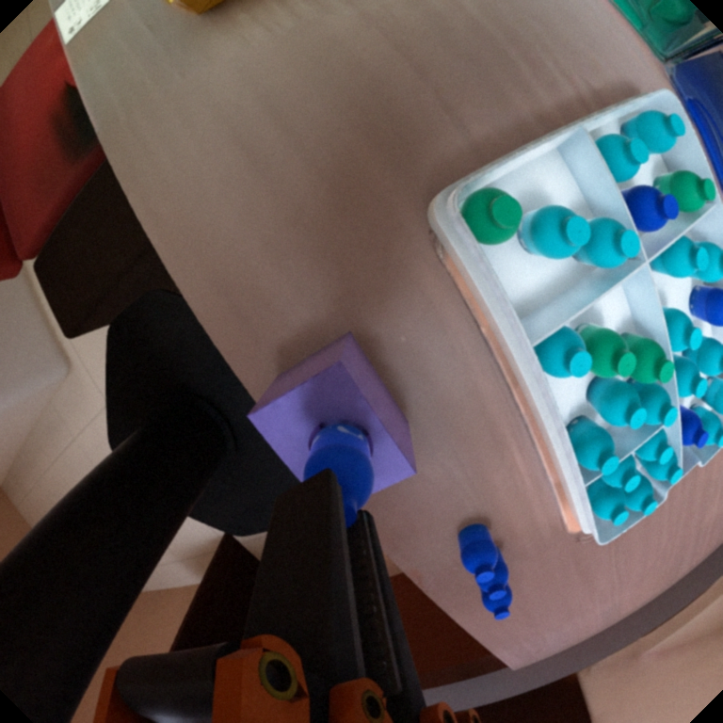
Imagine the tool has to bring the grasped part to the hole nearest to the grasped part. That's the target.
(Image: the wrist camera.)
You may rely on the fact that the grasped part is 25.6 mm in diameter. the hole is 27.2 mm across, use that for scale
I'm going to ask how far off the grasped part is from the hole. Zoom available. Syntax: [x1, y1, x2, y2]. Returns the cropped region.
[270, 390, 410, 530]
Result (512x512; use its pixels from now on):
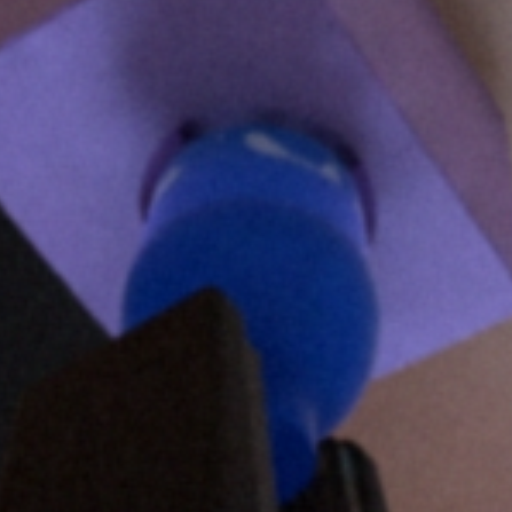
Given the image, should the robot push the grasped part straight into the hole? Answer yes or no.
No. Tilt the grasped part's tail end 4° to the left, pivoting on its leading end. Then guide it straight in.
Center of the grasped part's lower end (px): (257, 213)
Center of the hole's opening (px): (257, 210)
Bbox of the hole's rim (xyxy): [139, 105, 377, 304]
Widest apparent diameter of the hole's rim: 239 px
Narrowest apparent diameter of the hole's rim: 197 px
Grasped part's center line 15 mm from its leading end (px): (252, 289)
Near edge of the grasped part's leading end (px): (273, 122)
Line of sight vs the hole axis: 33°
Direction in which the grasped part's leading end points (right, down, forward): [-0.02, -0.30, 0.95]
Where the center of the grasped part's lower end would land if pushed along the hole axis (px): (257, 208)
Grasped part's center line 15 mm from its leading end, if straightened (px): (242, 291)
